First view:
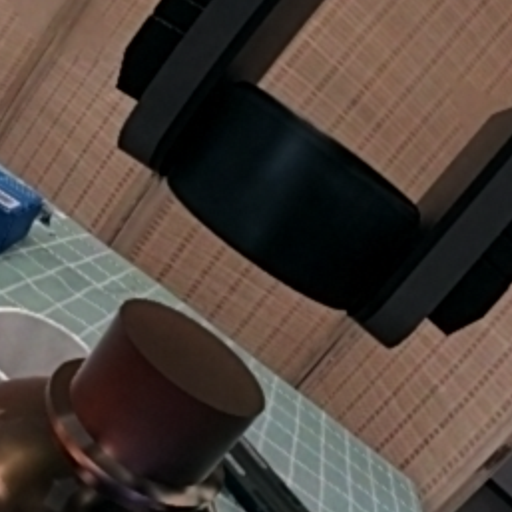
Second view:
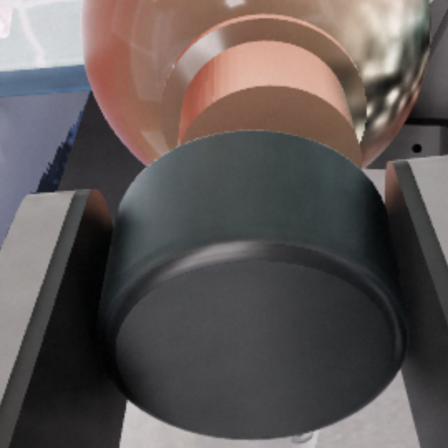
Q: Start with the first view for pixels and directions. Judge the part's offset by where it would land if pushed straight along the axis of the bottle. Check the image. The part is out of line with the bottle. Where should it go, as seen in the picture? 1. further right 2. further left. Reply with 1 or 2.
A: 1

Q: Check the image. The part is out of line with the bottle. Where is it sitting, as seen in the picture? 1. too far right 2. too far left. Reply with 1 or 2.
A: 2

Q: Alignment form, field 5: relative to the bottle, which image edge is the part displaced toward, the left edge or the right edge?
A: Left edge

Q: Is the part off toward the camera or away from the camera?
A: away from the camera

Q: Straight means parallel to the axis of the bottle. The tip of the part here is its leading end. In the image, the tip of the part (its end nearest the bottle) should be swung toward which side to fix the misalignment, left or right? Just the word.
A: left

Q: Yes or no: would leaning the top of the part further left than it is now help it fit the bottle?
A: no

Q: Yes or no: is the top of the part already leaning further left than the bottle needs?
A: yes

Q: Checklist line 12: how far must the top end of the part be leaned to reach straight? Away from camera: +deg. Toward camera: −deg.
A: 3.2°

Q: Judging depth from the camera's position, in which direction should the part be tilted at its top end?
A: Away from the camera's position

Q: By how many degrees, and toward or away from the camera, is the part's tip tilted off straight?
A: 3.2 degrees, away from the camera.
